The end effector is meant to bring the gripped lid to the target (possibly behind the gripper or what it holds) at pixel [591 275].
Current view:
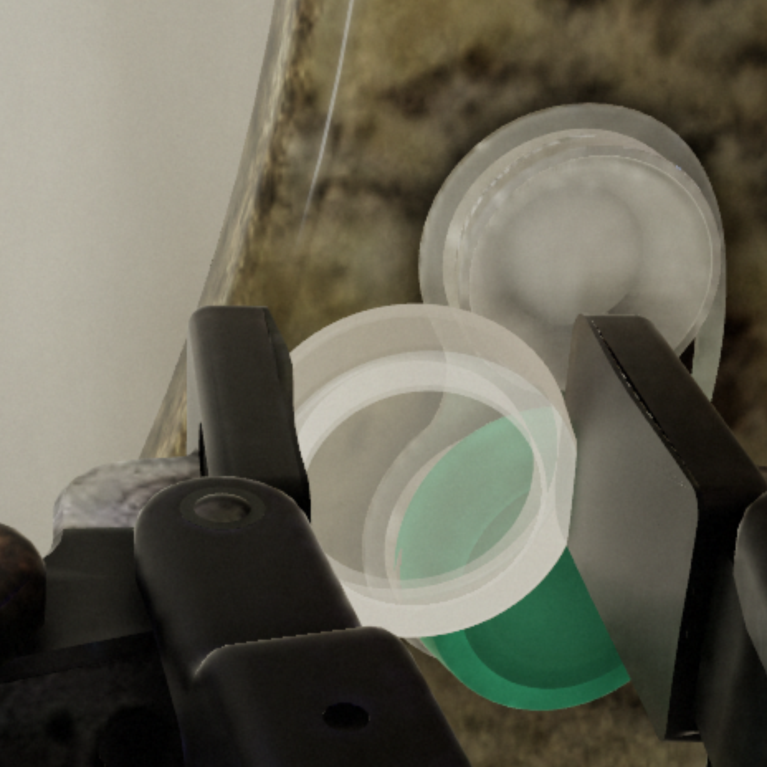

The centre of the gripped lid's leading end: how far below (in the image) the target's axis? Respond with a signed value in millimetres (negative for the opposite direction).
14.3
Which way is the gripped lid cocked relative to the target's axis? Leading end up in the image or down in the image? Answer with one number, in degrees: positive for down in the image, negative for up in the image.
-2
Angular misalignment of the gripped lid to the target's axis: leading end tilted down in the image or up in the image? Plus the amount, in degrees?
up, 2 degrees
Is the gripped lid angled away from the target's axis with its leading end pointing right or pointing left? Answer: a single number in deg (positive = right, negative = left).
5
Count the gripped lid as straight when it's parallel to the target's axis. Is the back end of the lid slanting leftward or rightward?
It slants leftward.
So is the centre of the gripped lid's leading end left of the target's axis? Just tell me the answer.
yes
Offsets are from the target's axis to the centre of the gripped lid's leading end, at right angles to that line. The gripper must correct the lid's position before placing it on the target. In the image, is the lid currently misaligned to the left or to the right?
To the left
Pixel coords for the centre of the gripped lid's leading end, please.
(405, 455)
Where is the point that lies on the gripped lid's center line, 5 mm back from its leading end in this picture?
(414, 480)
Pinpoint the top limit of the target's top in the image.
(601, 143)
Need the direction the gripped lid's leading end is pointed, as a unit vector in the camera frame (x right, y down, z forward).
[-0.03, -0.34, 0.94]
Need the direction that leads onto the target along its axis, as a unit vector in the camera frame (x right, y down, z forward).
[-0.11, -0.31, 0.94]
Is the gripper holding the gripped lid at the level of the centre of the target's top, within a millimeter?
no
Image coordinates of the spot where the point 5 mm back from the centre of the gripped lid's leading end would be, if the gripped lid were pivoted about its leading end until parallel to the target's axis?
(418, 478)
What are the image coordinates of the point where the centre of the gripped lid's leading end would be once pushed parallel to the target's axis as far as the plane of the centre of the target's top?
(384, 417)
